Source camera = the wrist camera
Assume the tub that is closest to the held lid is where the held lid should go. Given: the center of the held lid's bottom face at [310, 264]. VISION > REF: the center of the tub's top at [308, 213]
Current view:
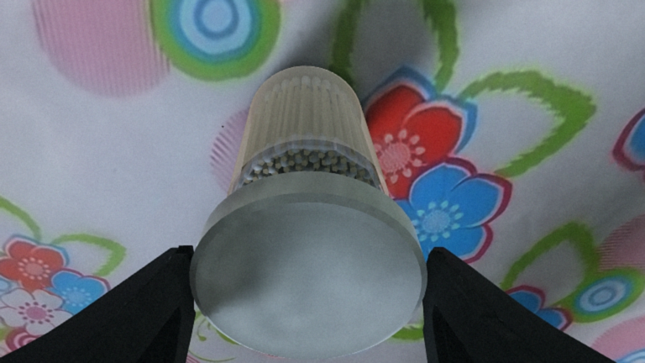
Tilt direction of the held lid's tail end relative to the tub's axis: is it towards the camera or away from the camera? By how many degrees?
1° away
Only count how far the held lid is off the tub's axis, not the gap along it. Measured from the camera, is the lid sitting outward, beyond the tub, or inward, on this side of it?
Inward
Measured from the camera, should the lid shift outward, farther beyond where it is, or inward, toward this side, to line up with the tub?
Outward
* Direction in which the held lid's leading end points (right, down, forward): [-0.02, -0.55, 0.84]
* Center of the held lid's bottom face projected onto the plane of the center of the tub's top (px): [307, 195]
